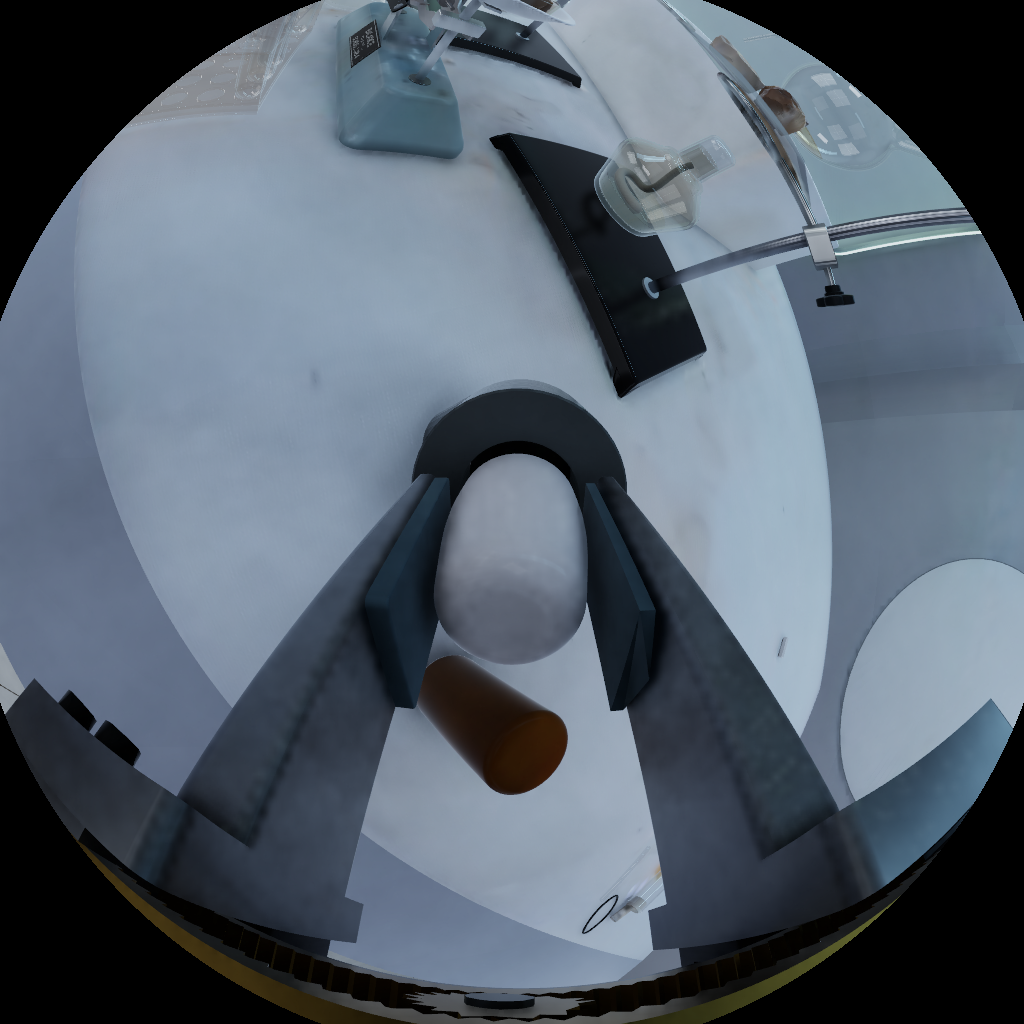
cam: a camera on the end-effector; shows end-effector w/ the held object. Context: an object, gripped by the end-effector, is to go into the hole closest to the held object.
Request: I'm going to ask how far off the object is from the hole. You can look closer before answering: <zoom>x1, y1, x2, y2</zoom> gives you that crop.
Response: <zoom>350, 390, 710, 750</zoom>
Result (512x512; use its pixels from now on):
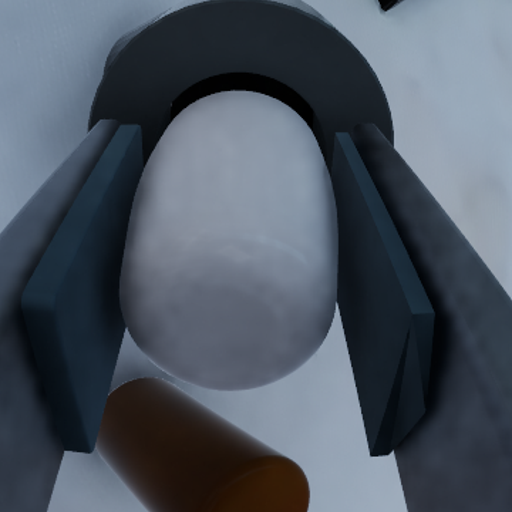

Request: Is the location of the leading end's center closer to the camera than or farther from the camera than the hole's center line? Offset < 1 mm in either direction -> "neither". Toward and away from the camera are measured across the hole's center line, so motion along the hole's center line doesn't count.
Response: farther

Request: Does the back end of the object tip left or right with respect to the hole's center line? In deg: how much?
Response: left, 1 deg

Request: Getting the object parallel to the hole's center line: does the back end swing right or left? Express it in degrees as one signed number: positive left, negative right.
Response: -1

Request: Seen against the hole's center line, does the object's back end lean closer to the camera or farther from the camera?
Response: closer
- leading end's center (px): [238, 171]
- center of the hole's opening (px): [239, 157]
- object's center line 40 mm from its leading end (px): [226, 307]
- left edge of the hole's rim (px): [153, 153]
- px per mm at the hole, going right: 5.7
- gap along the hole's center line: 1 mm
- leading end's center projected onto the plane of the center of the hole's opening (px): [238, 168]
